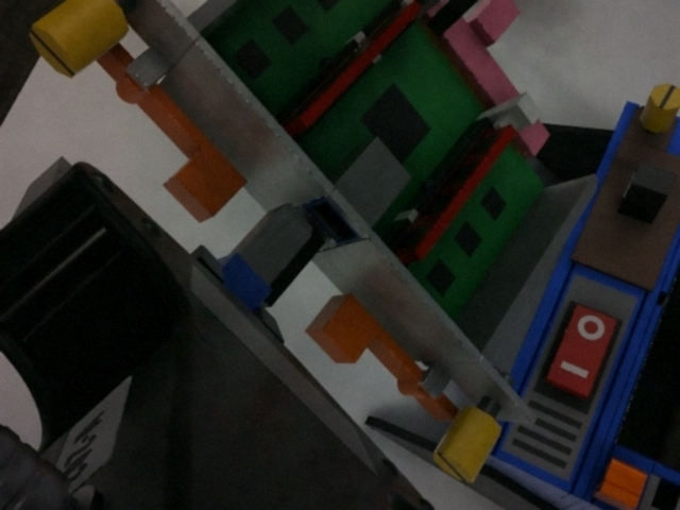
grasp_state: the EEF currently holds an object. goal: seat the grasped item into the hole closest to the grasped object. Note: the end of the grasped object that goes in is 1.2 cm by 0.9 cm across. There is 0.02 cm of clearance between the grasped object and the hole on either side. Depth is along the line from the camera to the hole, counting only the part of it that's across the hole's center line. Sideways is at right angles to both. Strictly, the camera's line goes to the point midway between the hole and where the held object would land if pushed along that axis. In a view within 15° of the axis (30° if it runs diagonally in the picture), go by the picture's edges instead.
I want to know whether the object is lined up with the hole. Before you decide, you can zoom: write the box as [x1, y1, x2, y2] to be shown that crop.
[170, 100, 390, 320]
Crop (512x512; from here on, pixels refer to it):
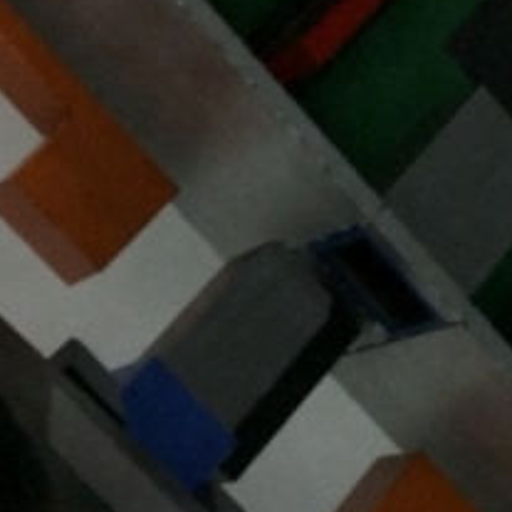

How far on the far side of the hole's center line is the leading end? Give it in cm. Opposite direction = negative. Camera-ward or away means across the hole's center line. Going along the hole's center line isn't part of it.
-0.4

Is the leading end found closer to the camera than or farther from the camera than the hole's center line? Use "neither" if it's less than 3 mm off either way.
Closer

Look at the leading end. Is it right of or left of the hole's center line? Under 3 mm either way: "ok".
Left

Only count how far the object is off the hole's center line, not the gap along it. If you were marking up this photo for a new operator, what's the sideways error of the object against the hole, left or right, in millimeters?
Left, 9 mm

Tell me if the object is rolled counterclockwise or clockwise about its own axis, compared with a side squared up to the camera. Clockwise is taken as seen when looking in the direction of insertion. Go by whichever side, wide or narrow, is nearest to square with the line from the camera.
Clockwise

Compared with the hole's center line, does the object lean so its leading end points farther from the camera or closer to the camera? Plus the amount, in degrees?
Farther, 2°
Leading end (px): (292, 273)
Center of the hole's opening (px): (376, 285)
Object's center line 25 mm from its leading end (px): (164, 416)
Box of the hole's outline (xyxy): [323, 239, 430, 328]
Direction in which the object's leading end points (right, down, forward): [0.55, -0.68, 0.48]

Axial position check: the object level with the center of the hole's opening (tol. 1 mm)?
No
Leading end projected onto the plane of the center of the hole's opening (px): (333, 227)
